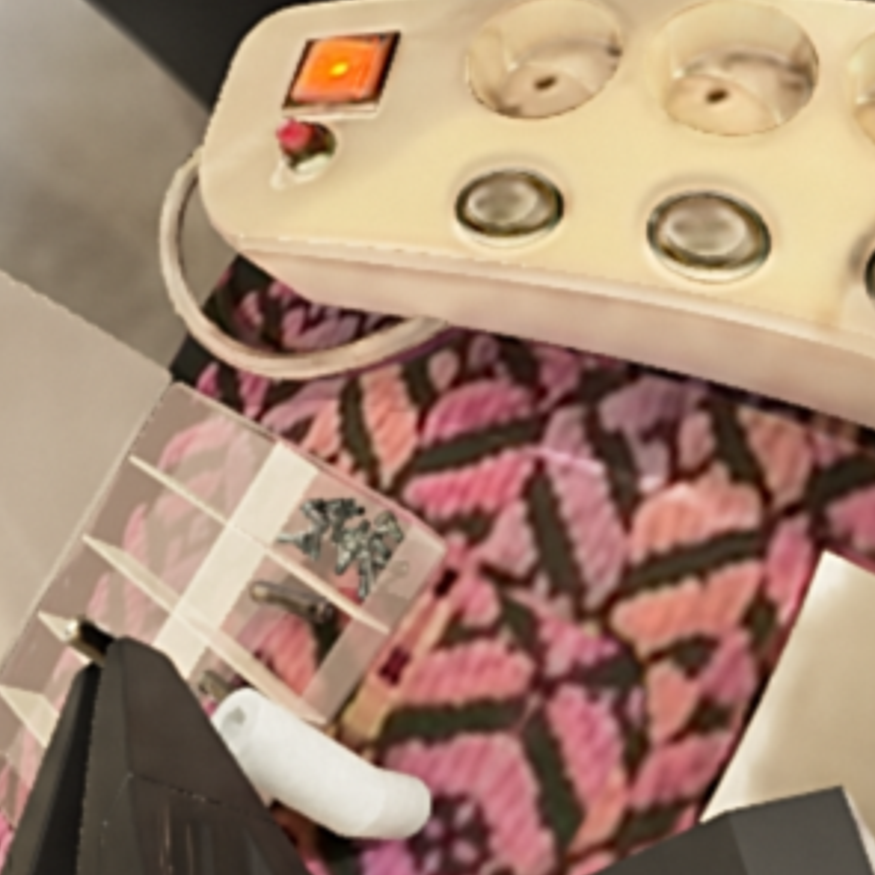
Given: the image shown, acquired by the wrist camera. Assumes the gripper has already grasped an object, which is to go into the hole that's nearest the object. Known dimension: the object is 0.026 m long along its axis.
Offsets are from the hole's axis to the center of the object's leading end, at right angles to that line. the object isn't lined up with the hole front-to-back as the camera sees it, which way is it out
forward, toward the camera

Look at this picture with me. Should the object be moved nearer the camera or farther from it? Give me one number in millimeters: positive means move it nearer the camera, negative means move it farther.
-3 mm
